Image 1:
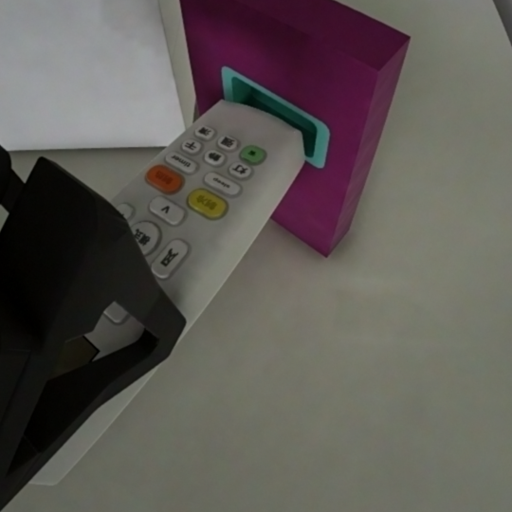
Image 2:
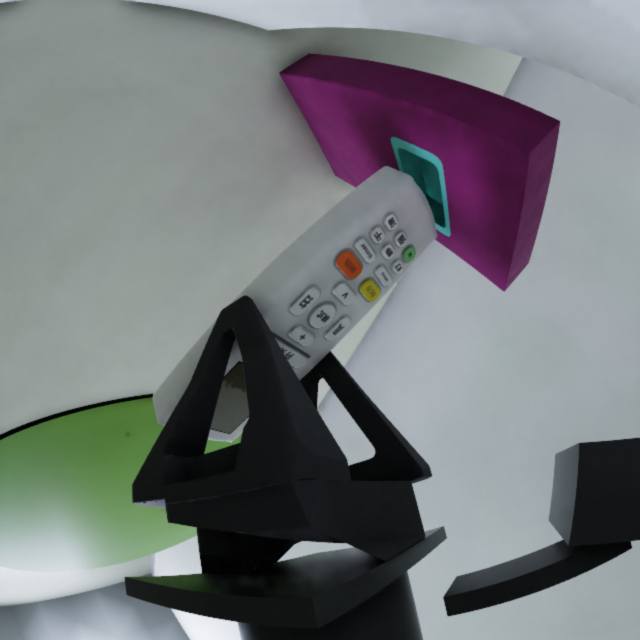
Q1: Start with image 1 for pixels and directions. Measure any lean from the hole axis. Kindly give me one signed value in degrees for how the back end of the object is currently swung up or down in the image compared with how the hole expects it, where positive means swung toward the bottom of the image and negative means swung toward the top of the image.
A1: +4°
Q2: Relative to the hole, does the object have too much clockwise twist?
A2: No.
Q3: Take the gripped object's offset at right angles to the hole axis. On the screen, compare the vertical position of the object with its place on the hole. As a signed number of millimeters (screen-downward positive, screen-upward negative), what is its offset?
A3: +1.0 mm
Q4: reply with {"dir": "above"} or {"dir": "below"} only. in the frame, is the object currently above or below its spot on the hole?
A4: {"dir": "below"}
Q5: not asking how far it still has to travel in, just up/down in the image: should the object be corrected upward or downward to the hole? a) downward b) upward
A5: b
